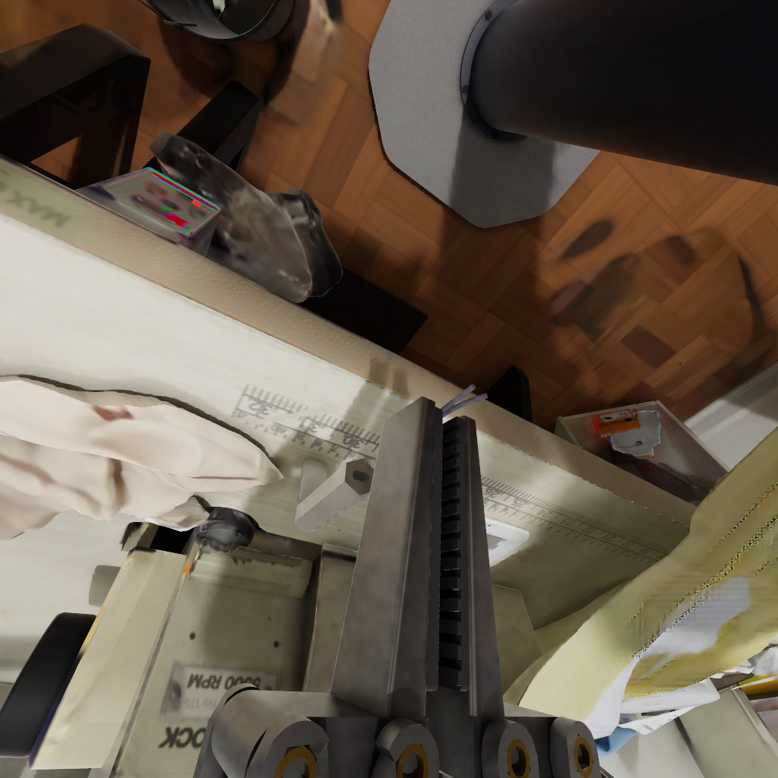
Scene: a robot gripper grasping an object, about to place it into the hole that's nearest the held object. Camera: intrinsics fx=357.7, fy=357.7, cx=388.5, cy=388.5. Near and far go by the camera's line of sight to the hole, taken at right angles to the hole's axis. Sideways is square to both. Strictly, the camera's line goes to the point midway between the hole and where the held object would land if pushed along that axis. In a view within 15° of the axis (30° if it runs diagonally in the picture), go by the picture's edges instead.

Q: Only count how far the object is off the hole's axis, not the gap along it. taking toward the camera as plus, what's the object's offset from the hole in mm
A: +2.3 mm
